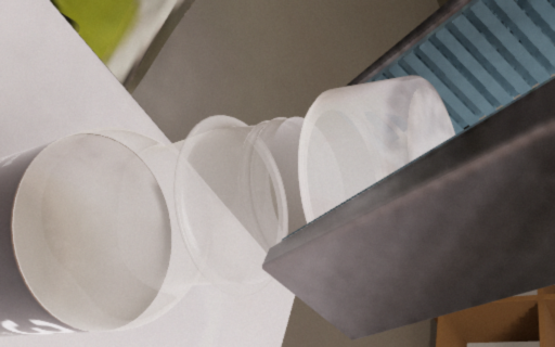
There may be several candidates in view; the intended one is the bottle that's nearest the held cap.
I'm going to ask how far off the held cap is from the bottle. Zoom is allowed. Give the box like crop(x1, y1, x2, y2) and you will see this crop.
crop(130, 0, 470, 340)
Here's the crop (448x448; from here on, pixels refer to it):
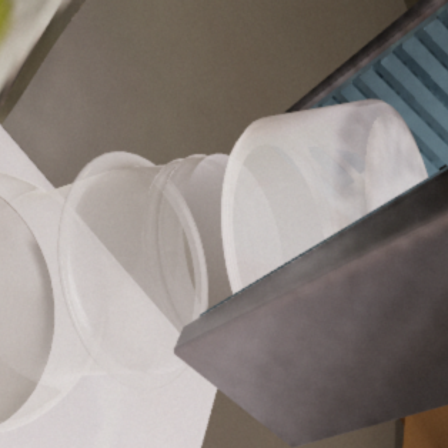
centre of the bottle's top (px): (222, 253)
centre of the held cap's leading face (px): (285, 247)
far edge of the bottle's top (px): (267, 245)
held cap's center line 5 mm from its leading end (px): (313, 243)
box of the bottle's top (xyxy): [163, 153, 270, 353]
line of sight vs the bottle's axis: 60 degrees
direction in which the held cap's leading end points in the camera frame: [-0.84, 0.15, 0.52]
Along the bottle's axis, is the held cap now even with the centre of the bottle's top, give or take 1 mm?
no
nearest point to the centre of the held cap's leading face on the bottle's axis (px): (274, 243)
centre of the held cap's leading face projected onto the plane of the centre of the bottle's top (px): (234, 257)
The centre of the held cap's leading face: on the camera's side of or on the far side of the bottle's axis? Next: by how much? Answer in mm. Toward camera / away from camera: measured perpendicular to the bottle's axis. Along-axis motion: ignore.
3.6 mm to the far side
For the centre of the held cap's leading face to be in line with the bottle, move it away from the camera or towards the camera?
towards
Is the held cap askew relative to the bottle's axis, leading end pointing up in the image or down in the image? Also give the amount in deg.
1 degree up
